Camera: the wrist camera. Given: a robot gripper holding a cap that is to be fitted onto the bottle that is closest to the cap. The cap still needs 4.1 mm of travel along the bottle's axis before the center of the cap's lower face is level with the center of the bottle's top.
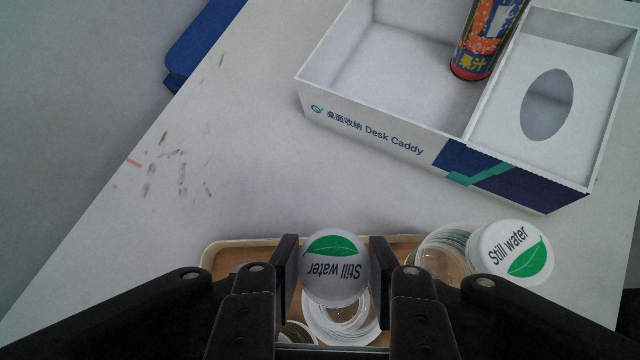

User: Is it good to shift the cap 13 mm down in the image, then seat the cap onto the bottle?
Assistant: No. Swing the cap's tail end 5 degrees left and 9 degrees down in the image, pivoting on its leading end. Then make that move, and guide it straight on.
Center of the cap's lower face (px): (333, 270)
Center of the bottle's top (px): (335, 300)
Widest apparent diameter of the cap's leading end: 71 px
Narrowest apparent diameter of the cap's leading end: 69 px
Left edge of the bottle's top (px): (308, 300)
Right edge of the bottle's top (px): (363, 300)
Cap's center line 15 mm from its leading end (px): (333, 261)
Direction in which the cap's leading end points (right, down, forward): [0.05, 0.52, 0.85]
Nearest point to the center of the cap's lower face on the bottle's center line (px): (334, 300)
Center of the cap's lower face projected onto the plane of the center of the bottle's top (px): (334, 271)
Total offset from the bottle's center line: 13 mm
